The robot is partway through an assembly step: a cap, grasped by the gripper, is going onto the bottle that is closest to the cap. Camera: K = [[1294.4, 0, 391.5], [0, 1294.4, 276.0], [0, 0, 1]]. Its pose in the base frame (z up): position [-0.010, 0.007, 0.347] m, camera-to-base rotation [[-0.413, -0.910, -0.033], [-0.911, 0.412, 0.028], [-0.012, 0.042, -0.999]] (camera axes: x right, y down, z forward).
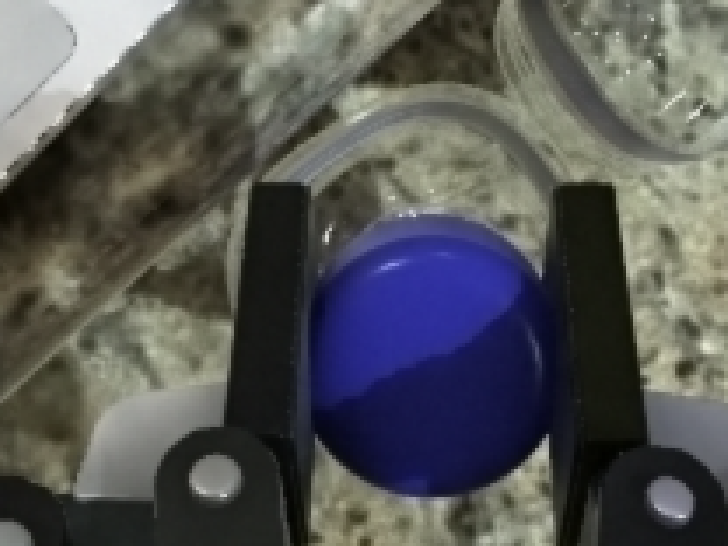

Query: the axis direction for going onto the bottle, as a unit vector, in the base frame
[0.00, 0.00, -1.00]
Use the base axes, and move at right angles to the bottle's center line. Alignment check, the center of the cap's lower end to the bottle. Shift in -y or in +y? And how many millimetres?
-y, 2.0 mm
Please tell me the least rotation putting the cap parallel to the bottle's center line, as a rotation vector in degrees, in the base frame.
[4, 7, 0]
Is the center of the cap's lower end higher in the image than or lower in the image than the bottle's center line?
Lower
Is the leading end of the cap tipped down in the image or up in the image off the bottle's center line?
Up
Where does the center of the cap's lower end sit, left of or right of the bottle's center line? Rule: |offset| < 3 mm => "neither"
neither
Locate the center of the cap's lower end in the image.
(430, 336)
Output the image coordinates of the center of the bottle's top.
(431, 301)
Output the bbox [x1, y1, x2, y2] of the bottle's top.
[334, 204, 529, 398]
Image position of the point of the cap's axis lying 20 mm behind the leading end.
(431, 377)
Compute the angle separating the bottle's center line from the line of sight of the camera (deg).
4 degrees
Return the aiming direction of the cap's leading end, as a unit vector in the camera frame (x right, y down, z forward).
[0.02, -0.18, 0.98]
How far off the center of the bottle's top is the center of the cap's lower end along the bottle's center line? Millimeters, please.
Unclear from nearly end-on: roughly 0 to 14 mm. A look from the side would settle it.
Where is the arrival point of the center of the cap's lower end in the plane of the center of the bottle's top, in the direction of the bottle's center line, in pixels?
(429, 333)
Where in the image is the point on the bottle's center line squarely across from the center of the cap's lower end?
(432, 304)
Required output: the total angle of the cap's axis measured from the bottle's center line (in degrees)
8 degrees
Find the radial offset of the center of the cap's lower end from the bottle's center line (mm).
4.1 mm
